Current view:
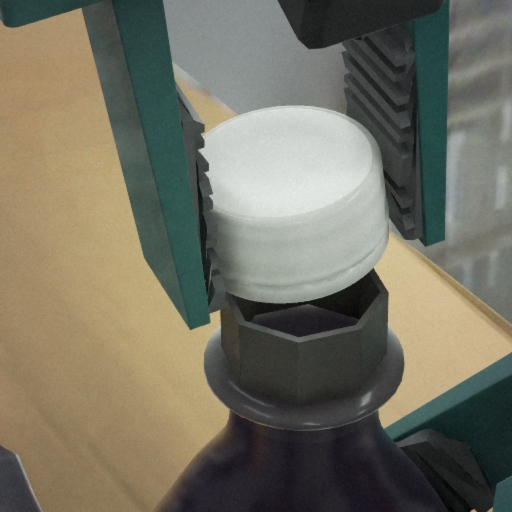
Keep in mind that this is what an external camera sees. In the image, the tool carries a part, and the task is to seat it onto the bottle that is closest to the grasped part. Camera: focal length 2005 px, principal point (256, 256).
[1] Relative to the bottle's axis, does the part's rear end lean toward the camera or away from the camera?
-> Toward

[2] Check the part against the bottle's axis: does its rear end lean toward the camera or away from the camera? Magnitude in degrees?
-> 3° toward

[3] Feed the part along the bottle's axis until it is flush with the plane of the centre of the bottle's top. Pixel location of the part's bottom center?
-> (290, 273)

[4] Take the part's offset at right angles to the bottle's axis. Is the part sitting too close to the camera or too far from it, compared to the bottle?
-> Too far

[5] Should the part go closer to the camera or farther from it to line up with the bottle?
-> Closer

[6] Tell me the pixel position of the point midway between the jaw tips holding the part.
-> (293, 244)

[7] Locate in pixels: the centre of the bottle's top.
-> (303, 288)

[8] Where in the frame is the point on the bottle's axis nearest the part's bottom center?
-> (303, 255)

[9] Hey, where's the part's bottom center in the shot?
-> (291, 240)

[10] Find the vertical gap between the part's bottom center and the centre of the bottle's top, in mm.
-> 7.7

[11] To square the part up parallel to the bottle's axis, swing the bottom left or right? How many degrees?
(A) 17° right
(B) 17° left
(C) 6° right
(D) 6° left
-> D

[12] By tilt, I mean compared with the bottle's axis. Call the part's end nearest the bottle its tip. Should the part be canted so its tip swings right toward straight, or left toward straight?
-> Left

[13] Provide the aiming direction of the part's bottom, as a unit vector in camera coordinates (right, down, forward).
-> [0.11, 0.77, 0.63]

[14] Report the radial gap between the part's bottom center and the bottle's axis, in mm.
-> 5.3
